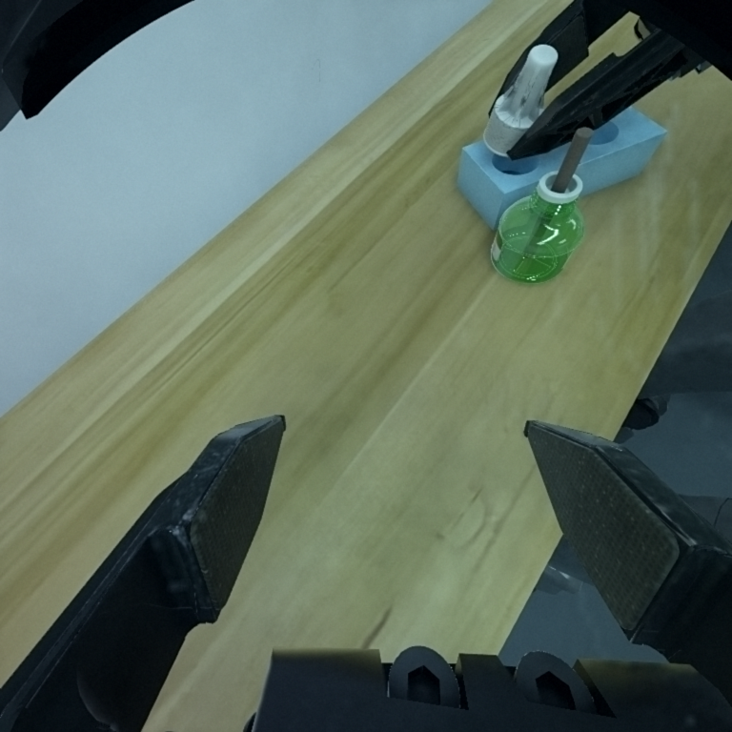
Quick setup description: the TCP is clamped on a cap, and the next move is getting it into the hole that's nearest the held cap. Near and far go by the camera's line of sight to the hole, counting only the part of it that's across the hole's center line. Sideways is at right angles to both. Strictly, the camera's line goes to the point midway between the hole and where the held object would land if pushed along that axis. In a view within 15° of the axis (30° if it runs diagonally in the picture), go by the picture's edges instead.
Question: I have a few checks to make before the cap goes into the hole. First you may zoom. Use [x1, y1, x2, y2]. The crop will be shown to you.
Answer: [390, 0, 610, 220]
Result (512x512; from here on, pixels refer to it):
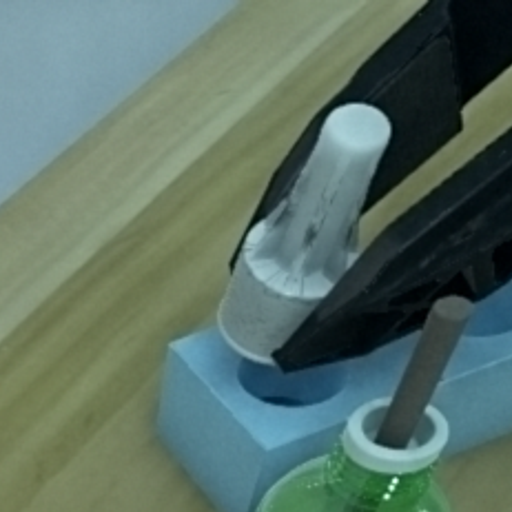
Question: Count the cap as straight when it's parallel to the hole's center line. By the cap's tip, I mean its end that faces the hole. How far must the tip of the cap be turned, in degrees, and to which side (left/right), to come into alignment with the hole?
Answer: 9 degrees, right
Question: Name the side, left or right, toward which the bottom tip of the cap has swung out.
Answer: left
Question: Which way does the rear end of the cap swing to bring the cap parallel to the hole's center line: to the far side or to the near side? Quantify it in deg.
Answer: Far side, 6°
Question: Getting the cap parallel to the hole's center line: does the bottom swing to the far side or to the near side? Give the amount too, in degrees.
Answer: Near side, 6°
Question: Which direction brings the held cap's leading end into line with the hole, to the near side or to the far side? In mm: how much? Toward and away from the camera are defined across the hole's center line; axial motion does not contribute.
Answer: Far side, 3.2 mm
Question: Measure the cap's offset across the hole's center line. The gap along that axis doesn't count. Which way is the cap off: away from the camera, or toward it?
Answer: toward
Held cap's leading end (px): (272, 323)
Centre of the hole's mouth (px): (292, 371)
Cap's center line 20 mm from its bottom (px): (308, 241)
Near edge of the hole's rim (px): (283, 406)
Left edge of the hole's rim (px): (237, 366)
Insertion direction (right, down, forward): [0.12, 0.42, 0.90]
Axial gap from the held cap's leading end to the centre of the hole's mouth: 13.8 mm
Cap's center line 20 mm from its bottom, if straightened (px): (295, 233)
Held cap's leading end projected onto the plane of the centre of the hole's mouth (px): (258, 376)
